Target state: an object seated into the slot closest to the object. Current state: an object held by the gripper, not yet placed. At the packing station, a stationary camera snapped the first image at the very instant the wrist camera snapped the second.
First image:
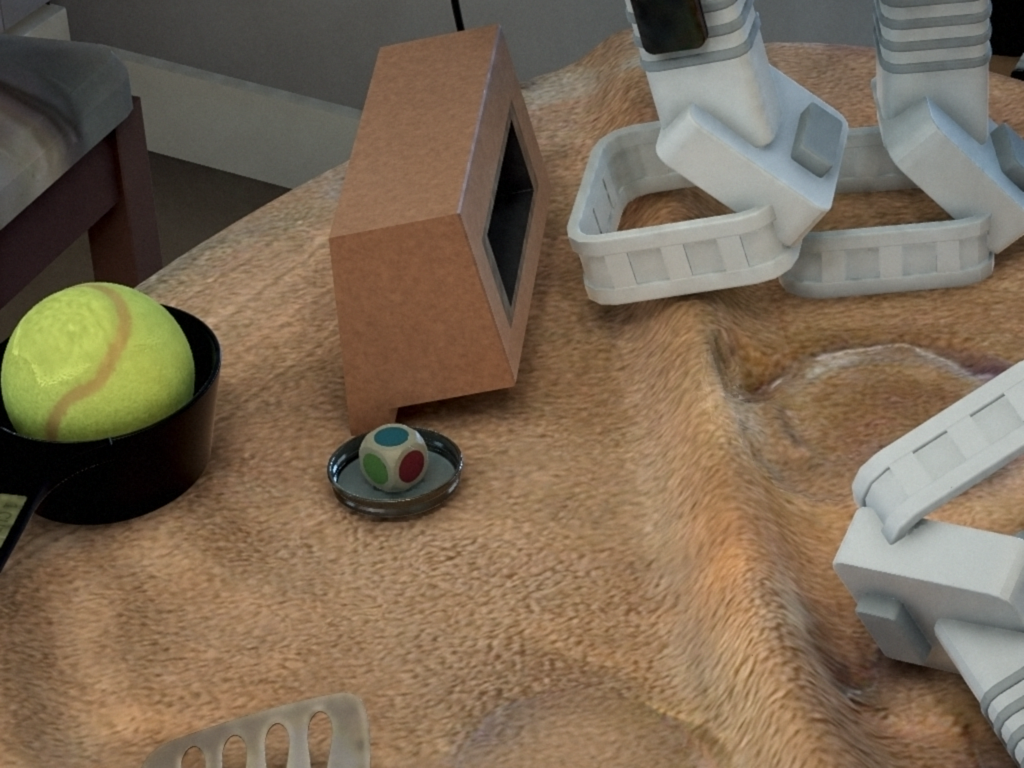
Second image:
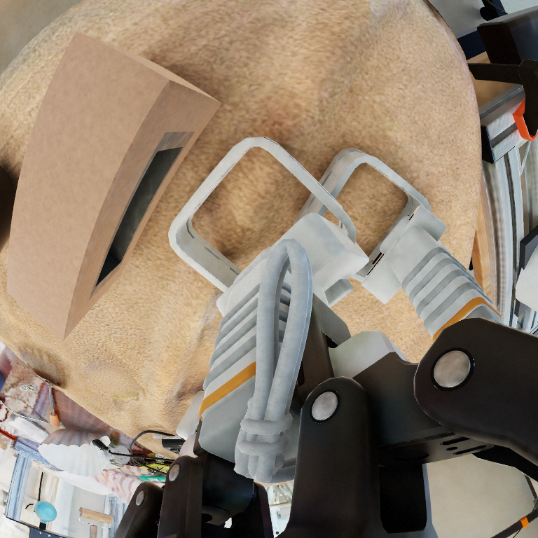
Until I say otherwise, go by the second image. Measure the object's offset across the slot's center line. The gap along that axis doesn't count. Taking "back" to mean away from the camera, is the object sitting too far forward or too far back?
too far back

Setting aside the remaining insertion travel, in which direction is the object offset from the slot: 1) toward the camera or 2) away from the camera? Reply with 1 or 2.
2

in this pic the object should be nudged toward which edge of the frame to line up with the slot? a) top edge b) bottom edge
b

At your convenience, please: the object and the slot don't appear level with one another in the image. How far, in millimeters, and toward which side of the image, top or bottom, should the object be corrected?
Toward the bottom, 36 mm

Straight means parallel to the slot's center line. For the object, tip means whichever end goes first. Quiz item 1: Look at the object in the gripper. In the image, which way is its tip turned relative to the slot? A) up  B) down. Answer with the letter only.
A

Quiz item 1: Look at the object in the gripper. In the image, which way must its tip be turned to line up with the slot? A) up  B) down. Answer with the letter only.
B

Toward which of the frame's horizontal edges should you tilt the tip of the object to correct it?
Toward the bottom edge
